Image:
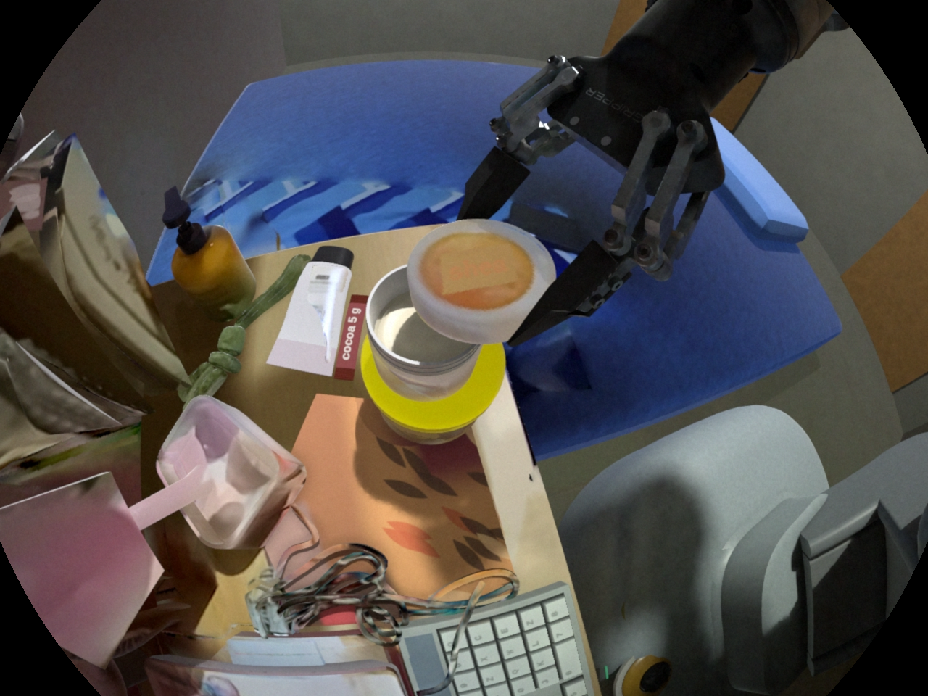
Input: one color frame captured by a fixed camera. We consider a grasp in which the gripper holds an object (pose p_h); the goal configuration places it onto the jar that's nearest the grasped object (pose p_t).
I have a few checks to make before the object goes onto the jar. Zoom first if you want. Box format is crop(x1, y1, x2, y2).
crop(350, 190, 740, 580)
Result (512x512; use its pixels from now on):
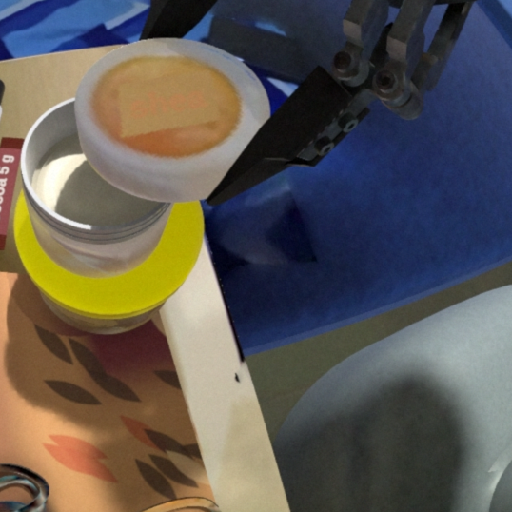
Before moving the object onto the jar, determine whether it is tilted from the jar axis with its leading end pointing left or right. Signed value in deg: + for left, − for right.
-7
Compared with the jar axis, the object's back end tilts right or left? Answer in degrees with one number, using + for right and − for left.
-7
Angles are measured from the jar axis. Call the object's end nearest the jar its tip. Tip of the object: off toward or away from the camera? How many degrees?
Toward, 5°
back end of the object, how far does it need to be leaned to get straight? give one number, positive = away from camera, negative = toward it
-5°
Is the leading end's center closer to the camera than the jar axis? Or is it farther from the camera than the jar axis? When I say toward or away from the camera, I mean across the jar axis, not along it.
farther
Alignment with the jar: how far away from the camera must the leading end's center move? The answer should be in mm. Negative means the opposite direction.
-11.1
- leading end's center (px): x=171, y=125
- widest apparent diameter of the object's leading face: 183 px
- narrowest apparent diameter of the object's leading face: 136 px
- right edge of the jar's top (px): x=181, y=169
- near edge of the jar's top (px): x=86, y=229
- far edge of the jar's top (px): x=114, y=94
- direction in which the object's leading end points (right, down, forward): [-0.01, 0.53, 0.85]
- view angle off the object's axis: 43 degrees
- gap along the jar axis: 11.4 mm
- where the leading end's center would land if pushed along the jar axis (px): x=166, y=142
